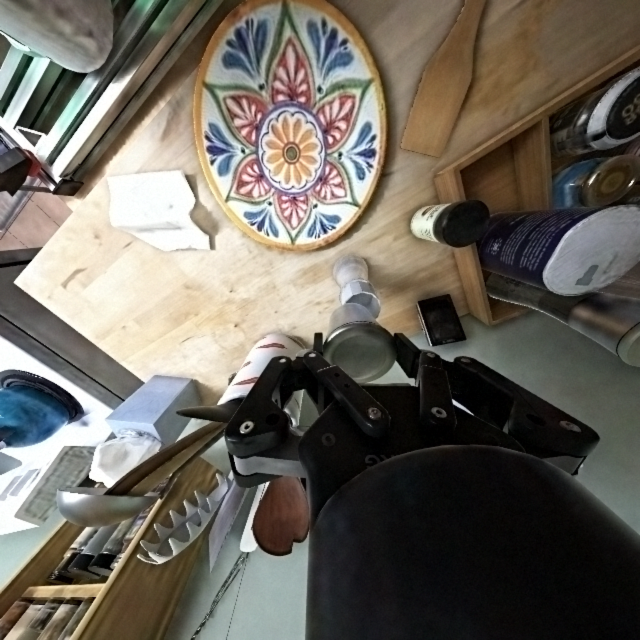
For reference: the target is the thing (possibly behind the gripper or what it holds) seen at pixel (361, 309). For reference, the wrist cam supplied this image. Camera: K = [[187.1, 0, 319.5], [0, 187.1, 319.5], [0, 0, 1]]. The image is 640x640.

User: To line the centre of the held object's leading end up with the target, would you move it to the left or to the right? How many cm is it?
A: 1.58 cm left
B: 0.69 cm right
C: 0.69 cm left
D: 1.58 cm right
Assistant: D
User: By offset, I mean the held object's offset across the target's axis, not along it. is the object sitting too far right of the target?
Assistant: no
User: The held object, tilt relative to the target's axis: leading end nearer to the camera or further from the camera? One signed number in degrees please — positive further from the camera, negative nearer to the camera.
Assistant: -0.9
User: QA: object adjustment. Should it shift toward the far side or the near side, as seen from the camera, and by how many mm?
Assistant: Near side, 10.1 mm
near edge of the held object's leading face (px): [345, 303]
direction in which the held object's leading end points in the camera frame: [0.02, -0.48, 0.88]
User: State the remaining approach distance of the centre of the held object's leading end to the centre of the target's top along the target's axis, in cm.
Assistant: Can't tell exactly from this far: roughly 0.00 to 1.20 cm. A closer look would settle it.
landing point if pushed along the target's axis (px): [349, 320]
